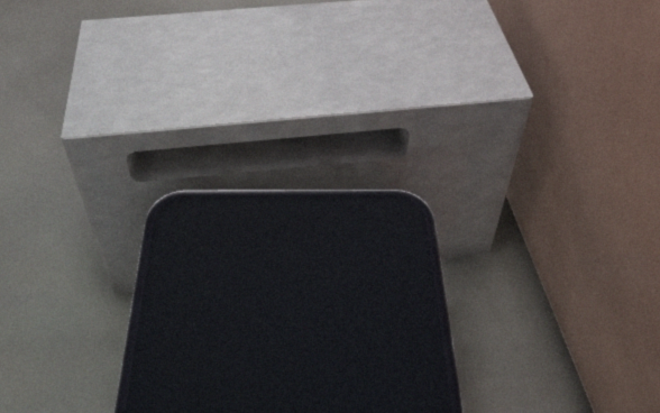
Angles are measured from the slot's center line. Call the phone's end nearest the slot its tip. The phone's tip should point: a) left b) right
a

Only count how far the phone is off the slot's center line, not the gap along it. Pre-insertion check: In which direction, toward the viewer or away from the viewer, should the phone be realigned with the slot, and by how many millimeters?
Toward the viewer, 4 mm

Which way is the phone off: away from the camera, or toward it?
away

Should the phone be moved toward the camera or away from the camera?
toward the camera

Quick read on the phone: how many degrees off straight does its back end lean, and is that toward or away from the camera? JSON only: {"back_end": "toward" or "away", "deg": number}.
{"back_end": "away", "deg": 4}

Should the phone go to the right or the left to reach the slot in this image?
The left
